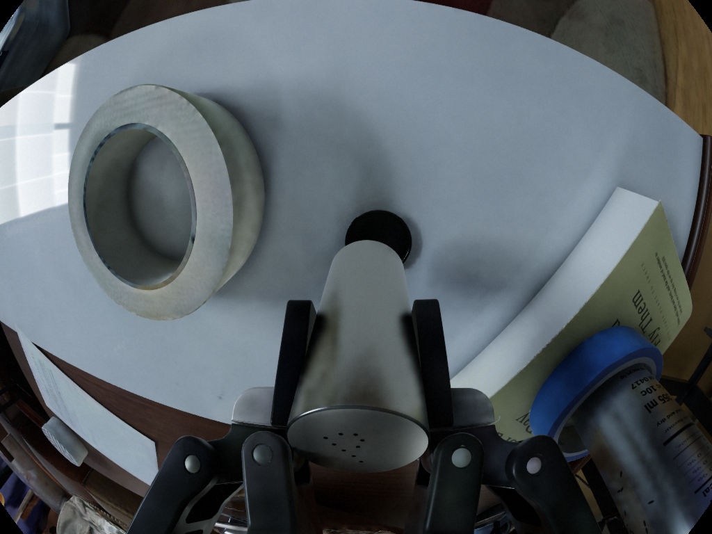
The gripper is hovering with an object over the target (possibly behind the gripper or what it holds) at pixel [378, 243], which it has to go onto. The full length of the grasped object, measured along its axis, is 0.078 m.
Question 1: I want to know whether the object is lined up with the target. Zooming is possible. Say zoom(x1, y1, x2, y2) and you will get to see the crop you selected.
zoom(160, 120, 540, 500)
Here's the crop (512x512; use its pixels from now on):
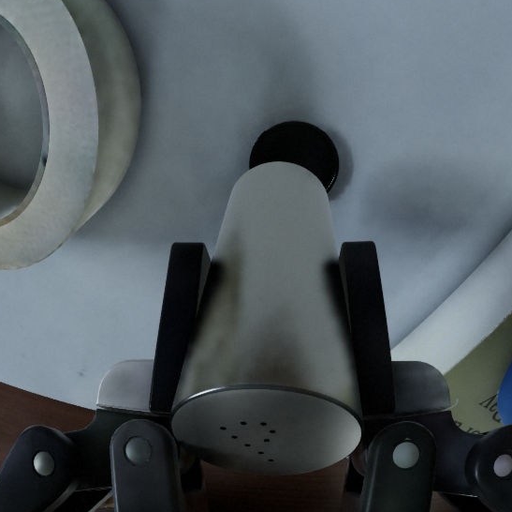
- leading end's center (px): x=278, y=208
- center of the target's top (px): x=294, y=165
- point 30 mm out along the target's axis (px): x=296, y=194
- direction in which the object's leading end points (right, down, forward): [0.06, -0.46, 0.89]
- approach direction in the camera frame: [0.05, -0.35, 0.93]
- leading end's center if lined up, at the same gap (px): x=296, y=186
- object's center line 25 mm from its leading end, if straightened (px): x=277, y=245
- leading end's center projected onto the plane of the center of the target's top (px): x=279, y=185

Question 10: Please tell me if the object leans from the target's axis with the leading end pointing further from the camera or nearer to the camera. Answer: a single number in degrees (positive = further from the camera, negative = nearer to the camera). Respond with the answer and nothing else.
-7

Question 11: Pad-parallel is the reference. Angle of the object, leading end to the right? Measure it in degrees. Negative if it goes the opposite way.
+1

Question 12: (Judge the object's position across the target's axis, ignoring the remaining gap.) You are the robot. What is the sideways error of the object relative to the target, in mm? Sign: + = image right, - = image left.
-6 mm

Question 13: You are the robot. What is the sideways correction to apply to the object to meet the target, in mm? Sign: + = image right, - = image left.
+6 mm

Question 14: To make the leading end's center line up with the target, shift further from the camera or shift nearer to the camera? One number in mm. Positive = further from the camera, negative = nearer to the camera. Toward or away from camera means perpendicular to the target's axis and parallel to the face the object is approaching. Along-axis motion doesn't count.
-7

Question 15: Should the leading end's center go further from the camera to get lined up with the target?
no
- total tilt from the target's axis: 7°
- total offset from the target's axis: 9 mm
